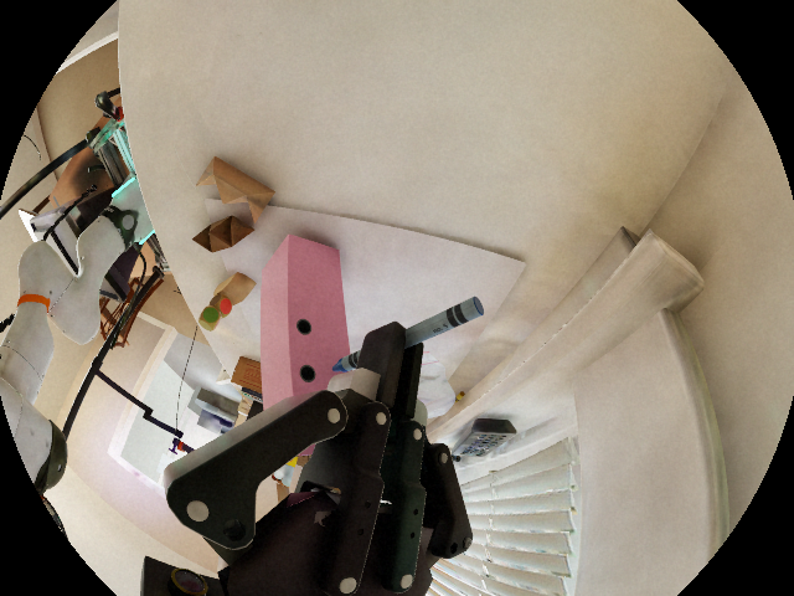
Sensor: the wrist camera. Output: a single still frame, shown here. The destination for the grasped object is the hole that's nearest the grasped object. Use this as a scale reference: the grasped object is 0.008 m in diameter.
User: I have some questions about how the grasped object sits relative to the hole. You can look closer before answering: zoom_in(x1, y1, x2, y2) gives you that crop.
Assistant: zoom_in(260, 300, 390, 430)
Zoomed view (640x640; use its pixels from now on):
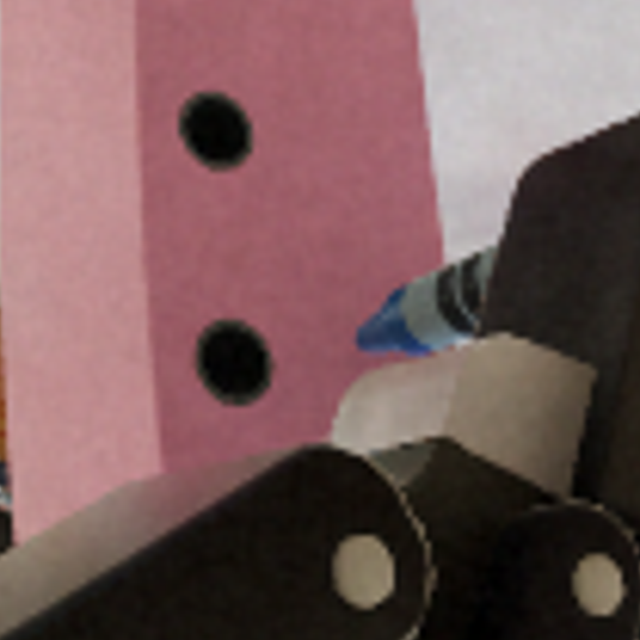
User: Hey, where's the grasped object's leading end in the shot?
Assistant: (361, 341)
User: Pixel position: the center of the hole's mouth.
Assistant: (234, 362)
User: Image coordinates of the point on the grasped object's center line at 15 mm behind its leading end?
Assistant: (442, 308)
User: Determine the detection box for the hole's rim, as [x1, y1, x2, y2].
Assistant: [201, 327, 266, 397]
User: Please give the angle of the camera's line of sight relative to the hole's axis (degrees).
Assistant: 30 deg
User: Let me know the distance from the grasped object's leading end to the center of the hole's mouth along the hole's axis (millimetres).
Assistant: 19 mm
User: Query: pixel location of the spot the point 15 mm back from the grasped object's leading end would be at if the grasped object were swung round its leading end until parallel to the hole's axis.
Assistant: (434, 311)
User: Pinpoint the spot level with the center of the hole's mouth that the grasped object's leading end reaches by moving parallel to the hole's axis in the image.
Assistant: (284, 373)
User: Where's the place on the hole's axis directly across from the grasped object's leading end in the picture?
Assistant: (308, 329)
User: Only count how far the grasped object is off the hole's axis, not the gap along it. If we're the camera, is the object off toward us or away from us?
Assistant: away from us
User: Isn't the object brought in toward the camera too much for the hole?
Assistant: No
